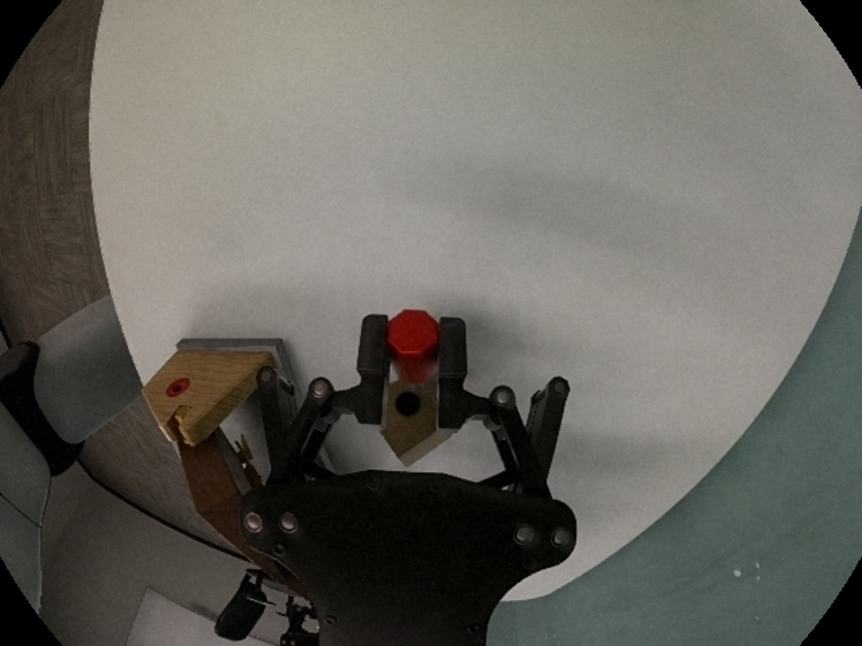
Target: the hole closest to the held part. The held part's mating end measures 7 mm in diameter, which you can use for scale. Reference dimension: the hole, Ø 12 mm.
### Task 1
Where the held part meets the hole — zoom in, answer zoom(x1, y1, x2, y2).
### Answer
zoom(370, 320, 510, 460)
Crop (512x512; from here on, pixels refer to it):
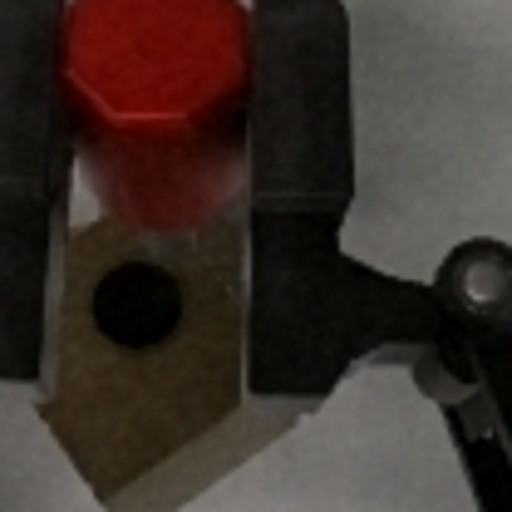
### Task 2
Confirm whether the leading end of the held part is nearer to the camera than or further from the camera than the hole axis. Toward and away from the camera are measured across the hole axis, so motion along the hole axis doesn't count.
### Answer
Further
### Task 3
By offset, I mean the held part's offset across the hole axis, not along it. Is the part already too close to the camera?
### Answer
No
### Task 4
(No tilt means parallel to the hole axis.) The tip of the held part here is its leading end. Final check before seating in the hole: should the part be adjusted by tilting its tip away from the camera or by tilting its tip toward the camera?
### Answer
It should be adjusted by tilting its tip 8° toward the camera.
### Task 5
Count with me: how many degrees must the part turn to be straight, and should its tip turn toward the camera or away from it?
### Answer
8 degrees, toward the camera.
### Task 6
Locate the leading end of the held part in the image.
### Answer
(167, 236)
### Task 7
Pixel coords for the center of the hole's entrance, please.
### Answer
(137, 303)
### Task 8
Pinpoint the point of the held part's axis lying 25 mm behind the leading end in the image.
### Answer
(163, 165)
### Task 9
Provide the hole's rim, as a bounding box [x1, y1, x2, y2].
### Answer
[91, 261, 183, 347]
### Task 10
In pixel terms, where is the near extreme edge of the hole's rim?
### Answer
(151, 345)
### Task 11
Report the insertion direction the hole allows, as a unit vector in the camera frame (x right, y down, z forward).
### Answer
[0.07, 0.55, 0.83]
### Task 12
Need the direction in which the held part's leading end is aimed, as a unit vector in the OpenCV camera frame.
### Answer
[-0.02, 0.46, 0.89]
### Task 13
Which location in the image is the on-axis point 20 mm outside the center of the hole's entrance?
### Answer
(113, 244)
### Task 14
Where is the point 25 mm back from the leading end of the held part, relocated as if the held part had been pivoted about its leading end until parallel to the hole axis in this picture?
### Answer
(139, 142)
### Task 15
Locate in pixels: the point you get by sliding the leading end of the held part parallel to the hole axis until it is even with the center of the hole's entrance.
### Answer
(177, 272)
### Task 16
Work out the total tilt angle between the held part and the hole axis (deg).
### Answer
8°
